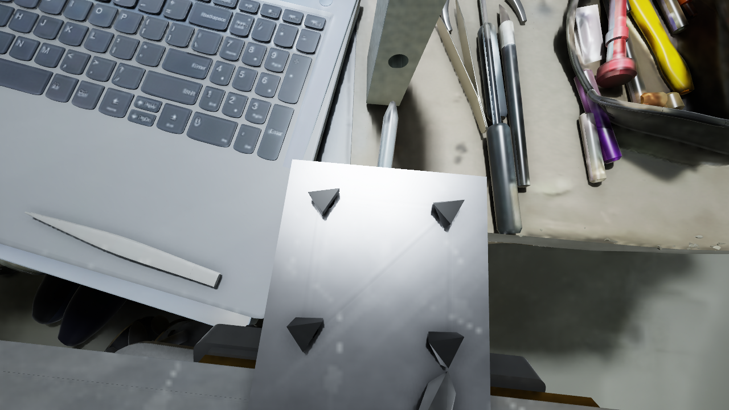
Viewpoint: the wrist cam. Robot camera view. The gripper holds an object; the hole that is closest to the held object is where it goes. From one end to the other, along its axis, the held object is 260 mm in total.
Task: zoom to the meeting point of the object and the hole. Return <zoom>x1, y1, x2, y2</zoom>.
<zoom>340, 30, 470, 160</zoom>
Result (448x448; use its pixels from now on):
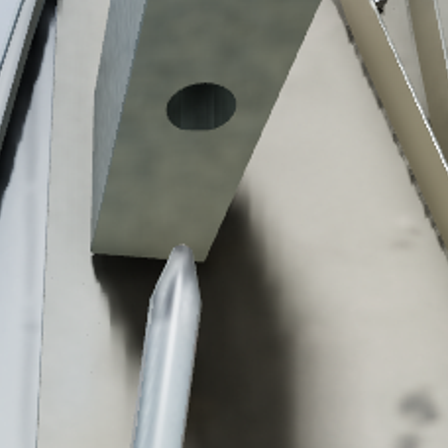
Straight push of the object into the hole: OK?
No. Tilt the object's rear end 7° right and 6° closer to the camera, pivoting on its leading end. Shift the object 0.0026 m right. Then push it straight in.
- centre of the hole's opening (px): (201, 108)
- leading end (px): (183, 243)
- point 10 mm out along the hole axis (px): (201, 166)
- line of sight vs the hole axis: 52°
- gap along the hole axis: 0.0230 m
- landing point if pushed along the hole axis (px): (184, 107)
